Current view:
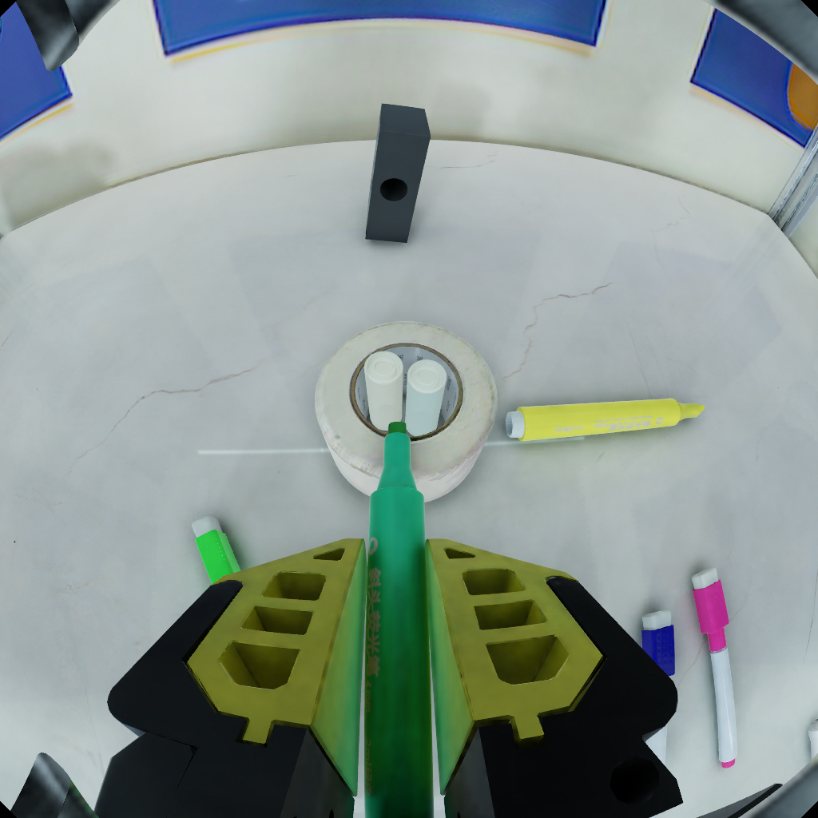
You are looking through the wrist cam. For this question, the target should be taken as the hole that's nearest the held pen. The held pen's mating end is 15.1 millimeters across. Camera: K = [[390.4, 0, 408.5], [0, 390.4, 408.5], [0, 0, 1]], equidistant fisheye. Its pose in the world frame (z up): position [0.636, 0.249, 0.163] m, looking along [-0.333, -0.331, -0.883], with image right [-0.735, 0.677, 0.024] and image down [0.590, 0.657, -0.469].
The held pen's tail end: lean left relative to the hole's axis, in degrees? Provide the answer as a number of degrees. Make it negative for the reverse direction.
1
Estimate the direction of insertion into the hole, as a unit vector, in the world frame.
[-0.65, -0.76, 0.00]
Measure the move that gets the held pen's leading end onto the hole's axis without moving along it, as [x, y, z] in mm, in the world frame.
[-0.2, 0.1, -11.1]
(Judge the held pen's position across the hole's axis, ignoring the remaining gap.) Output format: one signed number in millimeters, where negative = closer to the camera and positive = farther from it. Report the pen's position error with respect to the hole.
-11.1
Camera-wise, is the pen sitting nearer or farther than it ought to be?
nearer
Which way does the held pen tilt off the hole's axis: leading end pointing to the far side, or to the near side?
far side
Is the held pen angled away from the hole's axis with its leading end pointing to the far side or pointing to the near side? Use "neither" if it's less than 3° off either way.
far side
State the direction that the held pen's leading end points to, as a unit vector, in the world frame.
[-0.66, -0.73, -0.18]
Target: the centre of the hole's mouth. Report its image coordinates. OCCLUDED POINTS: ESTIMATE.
(393, 189)
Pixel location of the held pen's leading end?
(397, 422)
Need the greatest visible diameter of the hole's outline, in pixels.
28 px
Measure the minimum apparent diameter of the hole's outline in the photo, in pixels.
23 px
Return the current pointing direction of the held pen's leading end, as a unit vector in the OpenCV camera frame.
[-0.01, -0.79, 0.62]
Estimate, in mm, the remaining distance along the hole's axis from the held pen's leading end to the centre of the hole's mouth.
157.1 mm
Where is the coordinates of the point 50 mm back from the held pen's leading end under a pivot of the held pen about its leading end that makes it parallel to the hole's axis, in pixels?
(402, 585)
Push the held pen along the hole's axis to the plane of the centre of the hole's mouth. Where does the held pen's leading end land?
(393, 174)
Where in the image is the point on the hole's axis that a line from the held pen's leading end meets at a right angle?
(398, 436)
